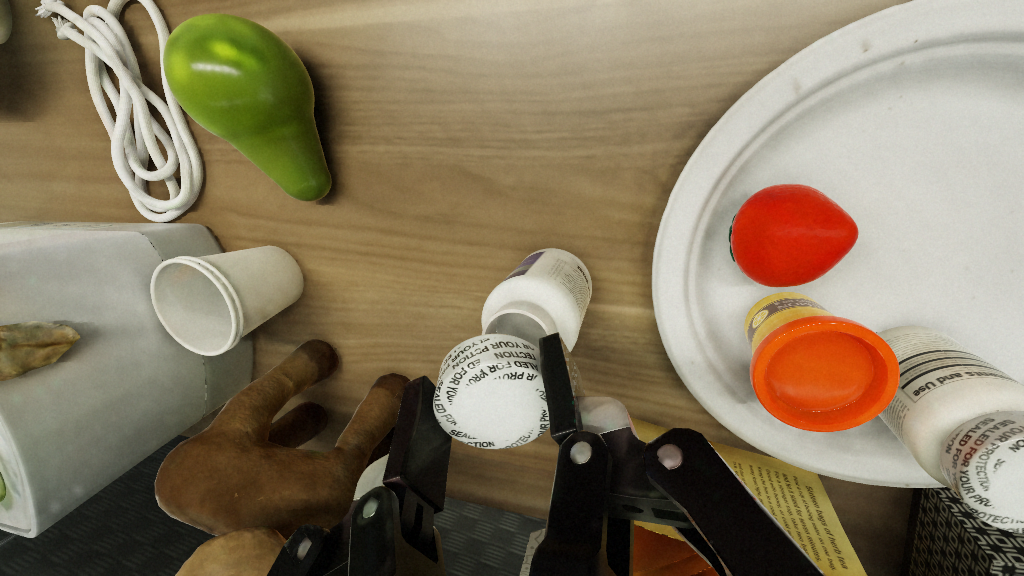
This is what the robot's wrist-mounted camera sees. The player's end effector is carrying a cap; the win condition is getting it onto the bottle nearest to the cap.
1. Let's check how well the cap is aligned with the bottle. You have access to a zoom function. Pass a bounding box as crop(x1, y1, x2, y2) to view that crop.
crop(410, 240, 620, 450)
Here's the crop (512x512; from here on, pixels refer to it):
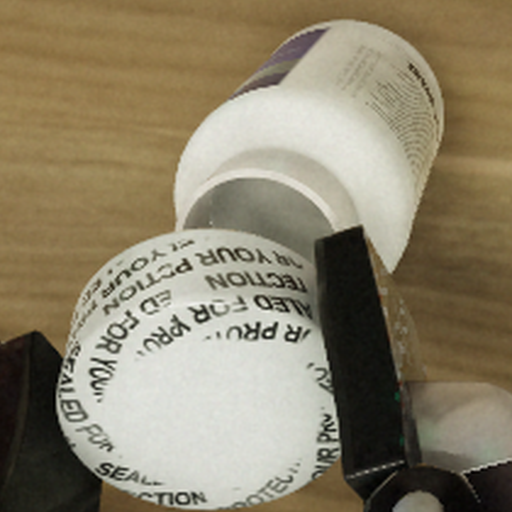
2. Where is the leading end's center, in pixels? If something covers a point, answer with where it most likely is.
[207, 327]
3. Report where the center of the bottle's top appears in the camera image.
[259, 254]
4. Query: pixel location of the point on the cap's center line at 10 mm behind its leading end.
[206, 379]
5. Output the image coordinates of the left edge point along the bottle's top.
[172, 243]
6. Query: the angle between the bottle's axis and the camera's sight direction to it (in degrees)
30
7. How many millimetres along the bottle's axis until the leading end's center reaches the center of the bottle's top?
33 mm
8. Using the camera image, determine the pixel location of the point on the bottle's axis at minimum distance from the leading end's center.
[199, 351]
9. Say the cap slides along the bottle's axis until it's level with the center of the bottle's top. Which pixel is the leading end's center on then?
[267, 233]
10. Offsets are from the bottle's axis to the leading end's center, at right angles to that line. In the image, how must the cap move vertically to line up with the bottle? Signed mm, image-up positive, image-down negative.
-4 mm
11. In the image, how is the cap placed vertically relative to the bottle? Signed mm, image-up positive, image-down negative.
+4 mm
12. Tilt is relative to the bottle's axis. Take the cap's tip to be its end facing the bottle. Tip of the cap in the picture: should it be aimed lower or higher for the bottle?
lower
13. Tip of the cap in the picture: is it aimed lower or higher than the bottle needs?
higher
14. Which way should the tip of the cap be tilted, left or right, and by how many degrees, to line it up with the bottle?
Right, 17 degrees
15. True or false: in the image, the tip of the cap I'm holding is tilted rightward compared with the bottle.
False
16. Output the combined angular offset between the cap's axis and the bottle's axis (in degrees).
22
